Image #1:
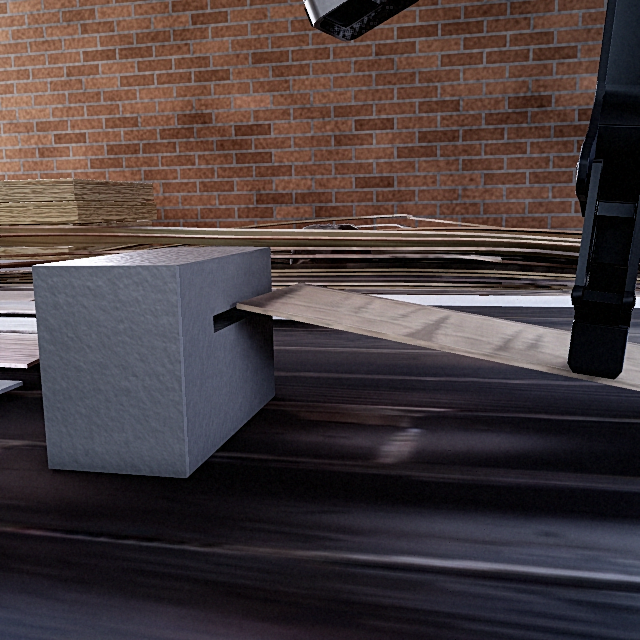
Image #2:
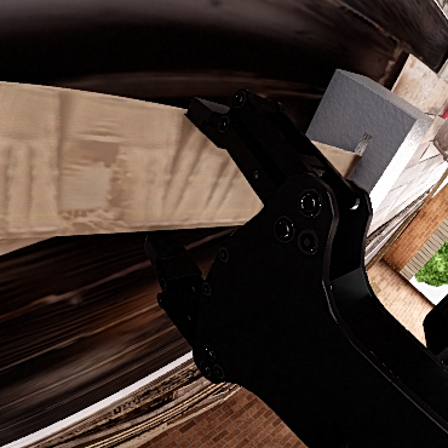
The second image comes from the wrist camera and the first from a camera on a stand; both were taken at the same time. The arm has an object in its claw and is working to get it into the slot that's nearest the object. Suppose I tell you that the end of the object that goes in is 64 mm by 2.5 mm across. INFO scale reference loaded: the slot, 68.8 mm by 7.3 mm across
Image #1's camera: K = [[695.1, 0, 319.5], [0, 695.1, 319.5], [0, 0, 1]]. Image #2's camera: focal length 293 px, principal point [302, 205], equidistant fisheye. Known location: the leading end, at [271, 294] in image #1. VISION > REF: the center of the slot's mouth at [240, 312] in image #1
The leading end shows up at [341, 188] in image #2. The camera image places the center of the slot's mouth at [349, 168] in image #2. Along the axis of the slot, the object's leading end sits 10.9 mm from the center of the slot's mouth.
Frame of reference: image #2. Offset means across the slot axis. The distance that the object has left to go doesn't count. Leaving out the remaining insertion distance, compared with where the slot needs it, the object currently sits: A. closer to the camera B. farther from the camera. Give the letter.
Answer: B

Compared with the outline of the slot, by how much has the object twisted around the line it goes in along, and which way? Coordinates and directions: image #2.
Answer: Anticlockwise, 3°.

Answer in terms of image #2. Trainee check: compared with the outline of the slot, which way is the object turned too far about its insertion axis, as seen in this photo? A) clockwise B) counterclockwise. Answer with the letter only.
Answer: B

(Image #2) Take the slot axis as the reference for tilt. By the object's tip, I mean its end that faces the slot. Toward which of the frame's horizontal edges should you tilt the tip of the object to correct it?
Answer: Toward the top edge

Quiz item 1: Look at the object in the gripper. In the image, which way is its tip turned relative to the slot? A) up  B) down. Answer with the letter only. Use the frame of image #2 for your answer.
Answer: B

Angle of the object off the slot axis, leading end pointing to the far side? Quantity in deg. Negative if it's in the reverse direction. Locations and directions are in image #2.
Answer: 4

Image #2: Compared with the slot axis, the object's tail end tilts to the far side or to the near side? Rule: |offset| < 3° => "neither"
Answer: Near side

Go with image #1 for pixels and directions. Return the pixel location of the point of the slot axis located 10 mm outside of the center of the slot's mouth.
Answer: [261, 312]

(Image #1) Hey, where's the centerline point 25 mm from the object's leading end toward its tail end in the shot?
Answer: [318, 303]

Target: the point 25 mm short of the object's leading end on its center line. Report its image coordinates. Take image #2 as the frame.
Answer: [324, 186]

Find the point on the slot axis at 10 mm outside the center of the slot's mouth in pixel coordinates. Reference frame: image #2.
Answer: [343, 170]

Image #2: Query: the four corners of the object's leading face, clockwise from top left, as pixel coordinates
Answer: [360, 154], [362, 156], [323, 219], [321, 217]

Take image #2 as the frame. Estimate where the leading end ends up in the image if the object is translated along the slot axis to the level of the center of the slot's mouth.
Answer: [347, 185]

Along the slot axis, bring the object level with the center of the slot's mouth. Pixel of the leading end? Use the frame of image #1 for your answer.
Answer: [249, 294]
